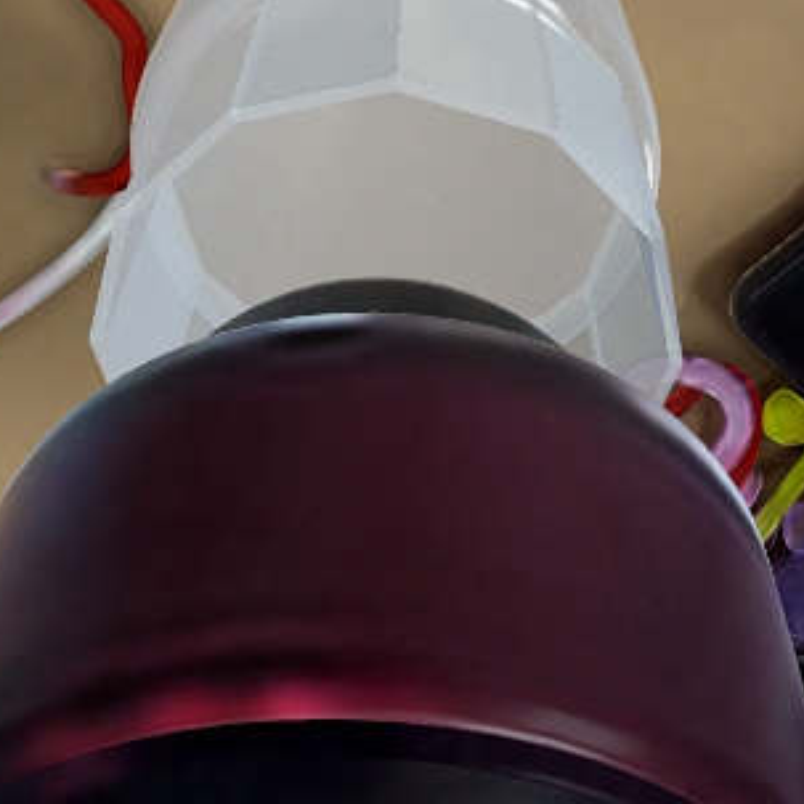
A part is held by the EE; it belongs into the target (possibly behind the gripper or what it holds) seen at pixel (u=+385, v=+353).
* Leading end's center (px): (385, 455)
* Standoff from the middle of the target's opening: 5.8 mm
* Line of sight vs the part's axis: 39°
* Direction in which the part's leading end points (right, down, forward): [0.02, -0.52, 0.85]
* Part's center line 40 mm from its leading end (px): (366, 779)
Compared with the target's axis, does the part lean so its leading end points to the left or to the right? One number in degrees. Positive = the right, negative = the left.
0
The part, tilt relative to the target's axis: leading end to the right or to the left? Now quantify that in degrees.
0°
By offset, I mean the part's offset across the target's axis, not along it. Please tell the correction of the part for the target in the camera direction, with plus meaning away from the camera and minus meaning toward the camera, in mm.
-9.0 mm
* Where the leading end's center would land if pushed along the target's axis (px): (387, 421)
